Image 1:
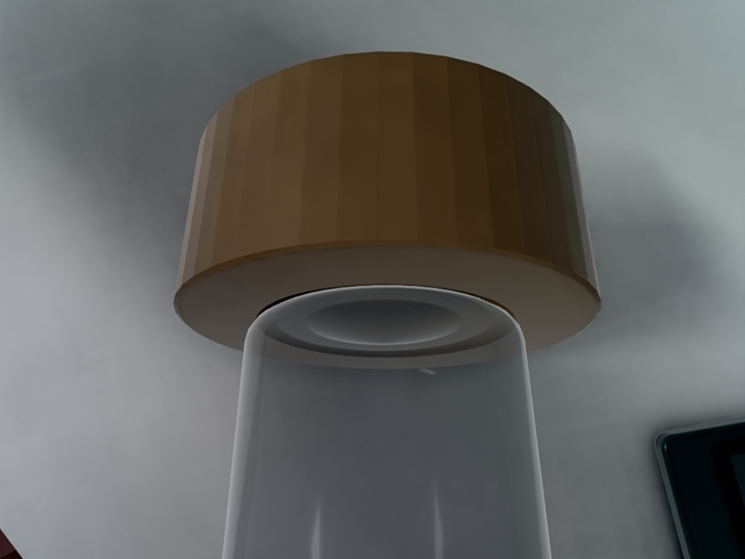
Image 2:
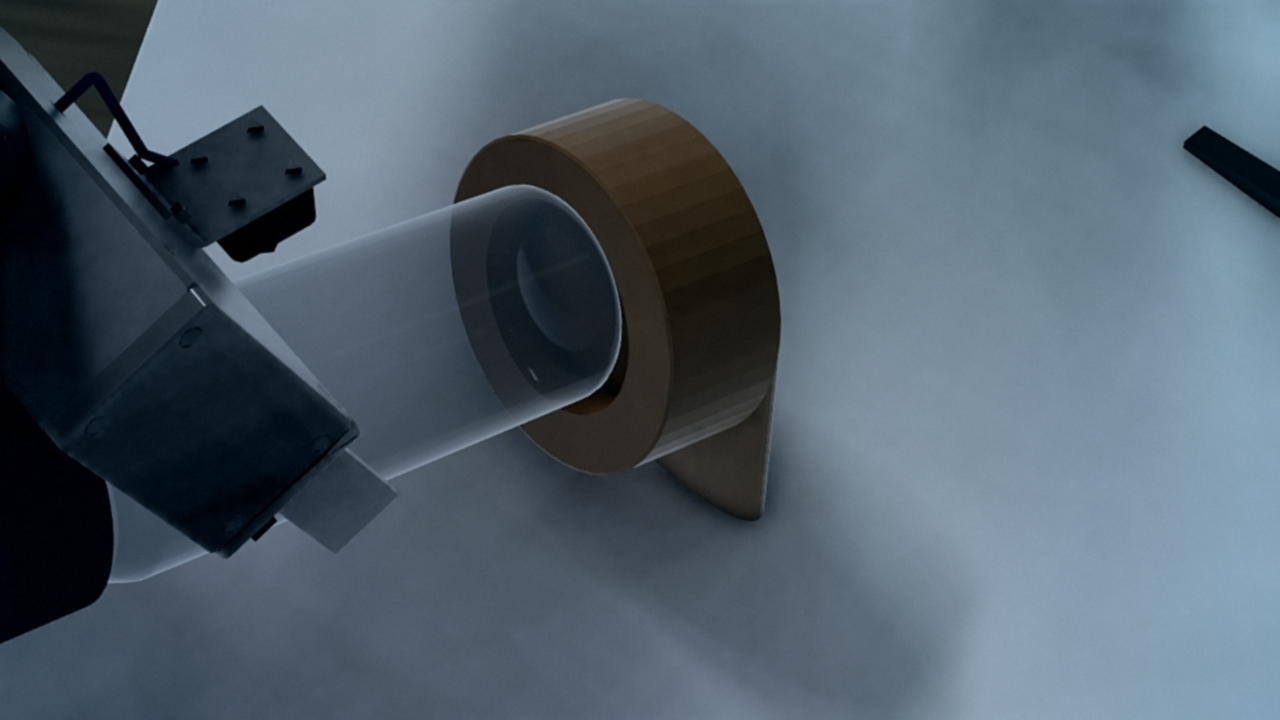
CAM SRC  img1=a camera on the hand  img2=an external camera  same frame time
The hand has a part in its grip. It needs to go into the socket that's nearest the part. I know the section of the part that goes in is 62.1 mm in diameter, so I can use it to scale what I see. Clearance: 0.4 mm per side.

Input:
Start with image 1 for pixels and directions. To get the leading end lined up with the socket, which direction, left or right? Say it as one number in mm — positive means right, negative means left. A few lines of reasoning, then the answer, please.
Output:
Leading end at (383, 325), socket at (385, 329)
Gap along the axis ≈ 1.3 mm
Pushed straight in, it lands at (383, 320)
Its miss has a component of 1.5 px left
Scale that way ≈ 4.14 px/mm
Offset = 1.5 / 4.14 = 0.4 mm
So: 0.4

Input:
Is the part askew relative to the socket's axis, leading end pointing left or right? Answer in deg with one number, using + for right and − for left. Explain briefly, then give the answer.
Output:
Leading end at (383, 325)
30 mm back along its center line: (384, 462)
If it were straight, that would be at (383, 462)
The difference has a component of 1.4 px right
At about 4.74 px/mm, that's 1.4 / 4.74 = 0.3 mm
Its tail end leans asin(0.3 / 30) = 1° that way, so its leading end points left
So: -1

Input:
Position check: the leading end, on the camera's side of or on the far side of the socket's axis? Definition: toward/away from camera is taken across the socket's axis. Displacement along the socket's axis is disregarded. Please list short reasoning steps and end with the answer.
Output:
Image 1: leading end at (383, 325), socket at (385, 329)
Image 2: leading end at (557, 287), socket at (555, 307)
Let g be the gap along the axis, d the offset away from image 1's camera, and s the offset to the right in image 1
s ≈ -0.4 mm
In image 1 it looks -0.9 mm out along the axis: 0.96 g + 0.27 d = -0.9
In image 2 it looks -5.0 mm across the axis (down is positive): 0.58 d + 0.81 s = -5.0
Solving: g = 1.3 mm, d = -8.1 mm
So: camera's side
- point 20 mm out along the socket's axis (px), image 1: (385, 412)
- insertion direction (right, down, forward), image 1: [0.01, -0.93, 0.37]
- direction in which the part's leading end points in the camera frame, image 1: [0.00, -0.93, 0.37]
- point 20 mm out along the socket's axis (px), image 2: (499, 328)
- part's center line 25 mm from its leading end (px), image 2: (486, 314)
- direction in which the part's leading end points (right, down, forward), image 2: [0.76, -0.31, 0.58]
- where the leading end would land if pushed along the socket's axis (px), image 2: (561, 286)

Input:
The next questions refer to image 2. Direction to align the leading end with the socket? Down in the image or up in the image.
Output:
down

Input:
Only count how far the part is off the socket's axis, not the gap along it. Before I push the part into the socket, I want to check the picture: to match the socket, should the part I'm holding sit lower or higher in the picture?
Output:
lower
